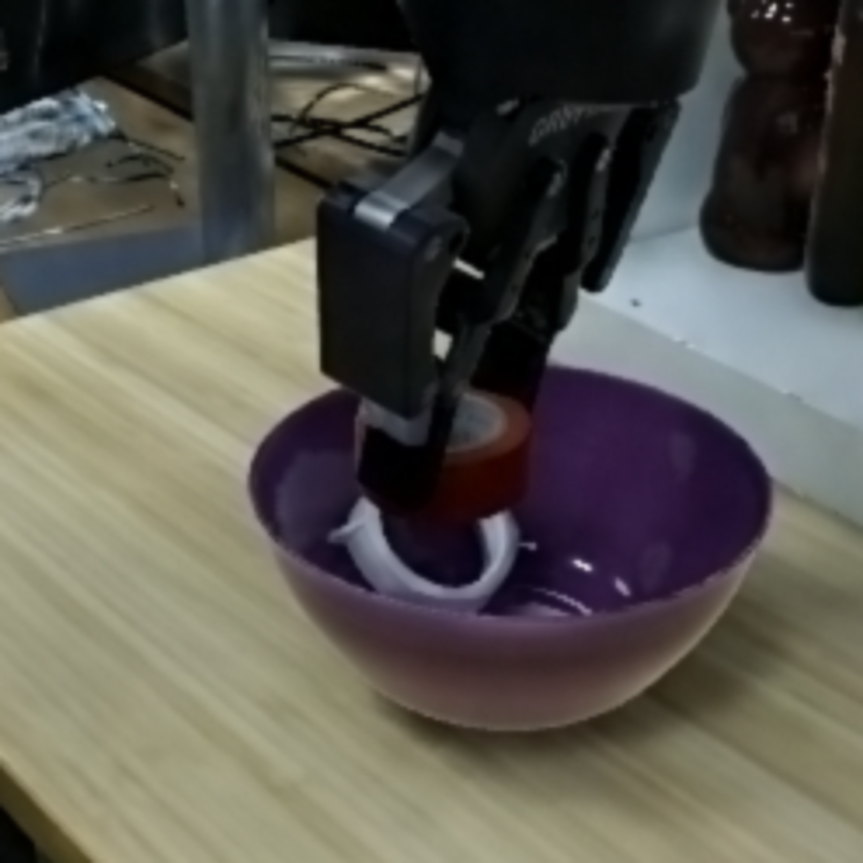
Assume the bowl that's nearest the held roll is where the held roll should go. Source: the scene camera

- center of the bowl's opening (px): [510, 470]
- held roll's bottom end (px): [444, 479]
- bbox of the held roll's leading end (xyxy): [357, 438, 531, 525]
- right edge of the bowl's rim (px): [765, 478]
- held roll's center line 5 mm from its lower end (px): [444, 464]
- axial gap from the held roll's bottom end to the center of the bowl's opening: 1.7 mm
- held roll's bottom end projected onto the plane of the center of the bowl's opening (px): [444, 484]

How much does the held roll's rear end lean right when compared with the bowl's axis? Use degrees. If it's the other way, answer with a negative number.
-1

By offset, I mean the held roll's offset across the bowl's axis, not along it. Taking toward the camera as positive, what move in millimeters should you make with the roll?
-9.8 mm

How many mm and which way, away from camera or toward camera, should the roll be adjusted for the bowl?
9.8 mm away from the camera.

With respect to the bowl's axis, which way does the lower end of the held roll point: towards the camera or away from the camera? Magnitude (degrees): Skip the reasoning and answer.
1 deg away
